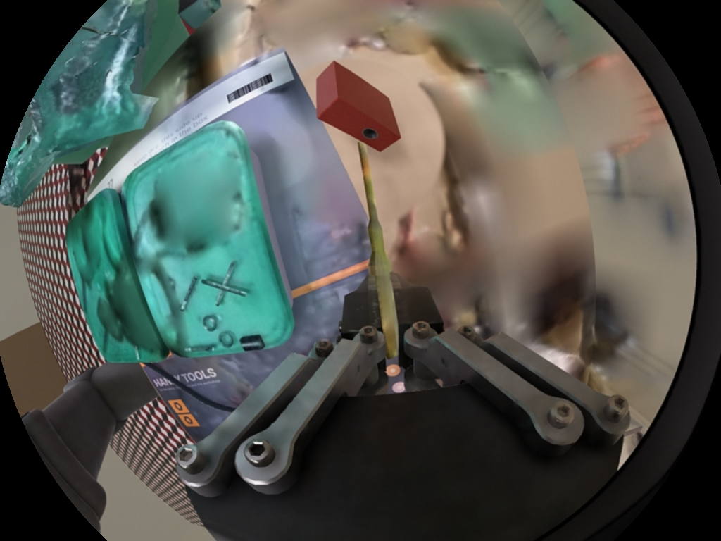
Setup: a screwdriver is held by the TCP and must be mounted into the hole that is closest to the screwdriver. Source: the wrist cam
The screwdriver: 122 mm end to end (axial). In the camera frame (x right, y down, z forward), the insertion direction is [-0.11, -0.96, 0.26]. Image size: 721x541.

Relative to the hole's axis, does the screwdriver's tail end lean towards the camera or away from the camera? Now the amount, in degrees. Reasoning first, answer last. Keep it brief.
If it were straight, the screwdriver would be seen about 47° from end-on
It's seen about 62° from end-on
Its tail end leans 62 - 47 = 15° away from the camera, so its leading end points towards the camera
Answer: away, 15°
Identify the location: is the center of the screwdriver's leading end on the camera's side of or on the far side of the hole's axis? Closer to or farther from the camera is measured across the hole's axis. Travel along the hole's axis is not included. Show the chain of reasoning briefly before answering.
Leading end at (361, 143), hole at (369, 133)
Gap along the axis ≈ 11.5 mm
Pushed straight in, it lands at (359, 130)
Its miss has a component of 5.3 px towards the camera
Scale that way ≈ 1.12 px/mm
Offset = 5.3 / 1.12 = 4.7 mm
Answer: camera's side
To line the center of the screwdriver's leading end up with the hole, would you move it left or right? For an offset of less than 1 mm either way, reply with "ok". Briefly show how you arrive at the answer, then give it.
Leading end at (361, 143), hole at (369, 133)
Gap along the axis ≈ 11.5 mm
Pushed straight in, it lands at (359, 130)
Its miss has a component of 9.7 px left
Scale that way ≈ 1.64 px/mm
Offset = 9.7 / 1.64 = 5.9 mm
Answer: right
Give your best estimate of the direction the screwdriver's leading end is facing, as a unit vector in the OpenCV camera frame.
[-0.13, -0.99, -0.01]
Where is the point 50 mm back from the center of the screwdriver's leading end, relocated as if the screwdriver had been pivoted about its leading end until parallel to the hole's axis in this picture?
(373, 218)
